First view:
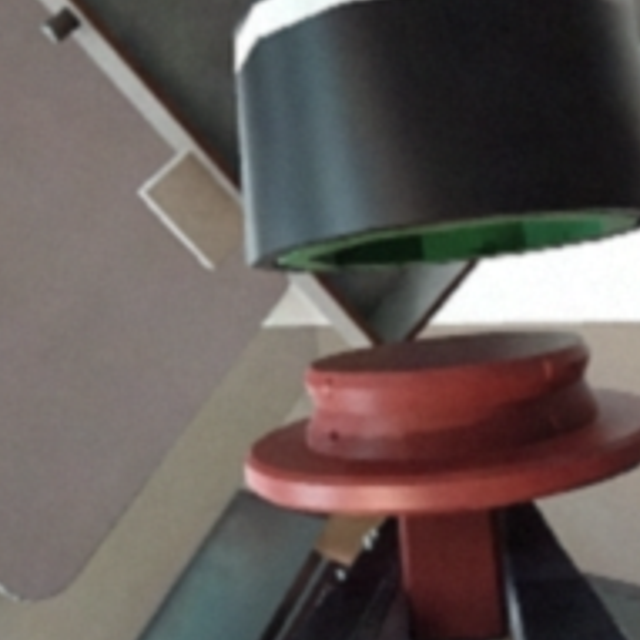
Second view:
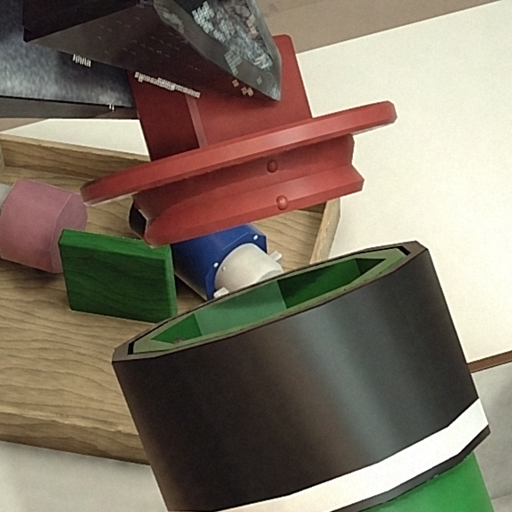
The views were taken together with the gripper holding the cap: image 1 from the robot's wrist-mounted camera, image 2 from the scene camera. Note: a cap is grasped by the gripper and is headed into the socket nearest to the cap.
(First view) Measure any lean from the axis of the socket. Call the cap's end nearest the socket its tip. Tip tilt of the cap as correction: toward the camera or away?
As correction, the tip should be tilted 6° away from the camera.
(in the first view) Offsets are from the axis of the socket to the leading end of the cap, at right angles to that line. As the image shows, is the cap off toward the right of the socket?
No
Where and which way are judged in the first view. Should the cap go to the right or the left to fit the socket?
It should go to the right.
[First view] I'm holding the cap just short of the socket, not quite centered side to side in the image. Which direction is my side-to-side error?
Leftward.
